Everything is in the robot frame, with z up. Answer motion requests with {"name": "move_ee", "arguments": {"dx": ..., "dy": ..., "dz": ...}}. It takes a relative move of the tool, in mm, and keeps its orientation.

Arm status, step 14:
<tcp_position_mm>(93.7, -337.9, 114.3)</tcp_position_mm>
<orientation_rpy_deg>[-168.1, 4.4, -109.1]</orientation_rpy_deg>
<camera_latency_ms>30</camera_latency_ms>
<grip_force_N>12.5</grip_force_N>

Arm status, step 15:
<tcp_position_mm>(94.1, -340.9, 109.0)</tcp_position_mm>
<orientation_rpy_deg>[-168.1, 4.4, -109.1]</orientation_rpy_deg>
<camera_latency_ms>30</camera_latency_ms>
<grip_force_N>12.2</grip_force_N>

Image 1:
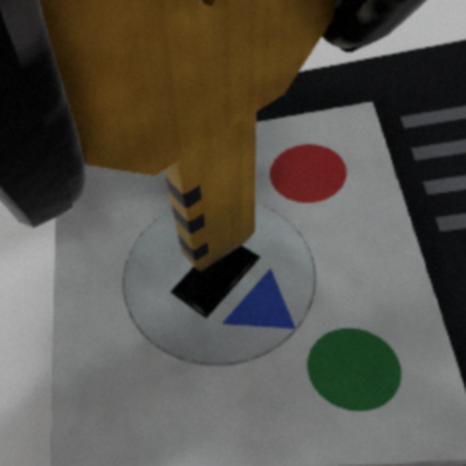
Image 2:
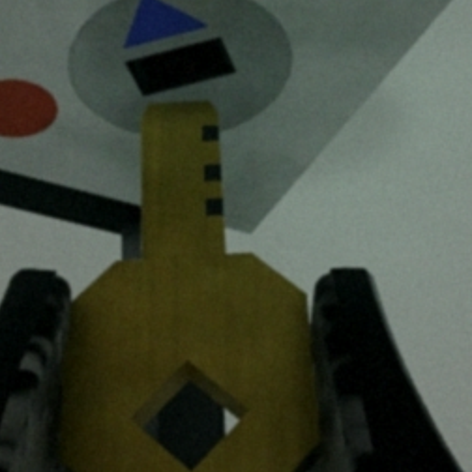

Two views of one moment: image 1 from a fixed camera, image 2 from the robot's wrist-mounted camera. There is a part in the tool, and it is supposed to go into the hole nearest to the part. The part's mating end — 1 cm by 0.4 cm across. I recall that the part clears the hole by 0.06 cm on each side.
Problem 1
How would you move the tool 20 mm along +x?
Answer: {"name": "move_ee", "arguments": {"dx": 20.0, "dy": 0.0, "dz": 0.0}}
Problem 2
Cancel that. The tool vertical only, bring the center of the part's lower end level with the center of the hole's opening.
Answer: {"name": "move_ee", "arguments": {"dx": 0.0, "dy": 0.0, "dz": -7.4}}
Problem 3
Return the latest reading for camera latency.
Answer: 30 ms
